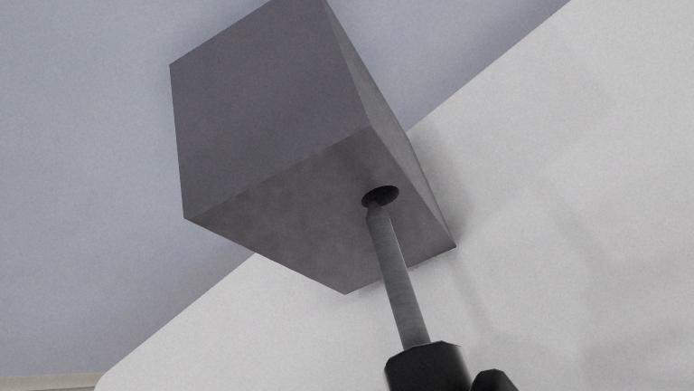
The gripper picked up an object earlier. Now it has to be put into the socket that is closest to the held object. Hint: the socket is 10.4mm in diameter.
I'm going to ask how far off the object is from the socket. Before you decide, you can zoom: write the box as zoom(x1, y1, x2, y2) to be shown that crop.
zoom(300, 140, 500, 340)
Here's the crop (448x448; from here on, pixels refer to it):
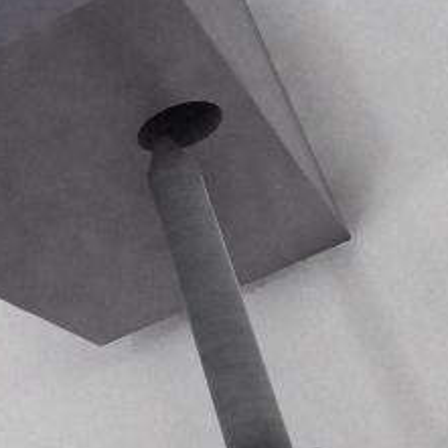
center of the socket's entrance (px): (180, 127)
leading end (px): (162, 140)
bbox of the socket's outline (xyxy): [137, 101, 222, 152]
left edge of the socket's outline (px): (137, 142)
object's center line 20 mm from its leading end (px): (209, 291)
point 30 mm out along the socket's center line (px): (271, 373)
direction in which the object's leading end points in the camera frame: [-0.21, -0.77, 0.60]
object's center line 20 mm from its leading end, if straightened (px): (218, 297)
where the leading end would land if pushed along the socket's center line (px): (160, 134)
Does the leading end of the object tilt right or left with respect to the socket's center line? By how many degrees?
2 deg right
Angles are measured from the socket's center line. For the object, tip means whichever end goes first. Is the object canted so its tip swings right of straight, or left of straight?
Right
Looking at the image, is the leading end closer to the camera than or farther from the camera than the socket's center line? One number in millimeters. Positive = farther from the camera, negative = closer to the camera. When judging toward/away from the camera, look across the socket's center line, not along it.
0.0
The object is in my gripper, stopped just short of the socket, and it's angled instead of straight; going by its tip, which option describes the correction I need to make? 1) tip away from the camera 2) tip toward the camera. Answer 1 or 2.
2
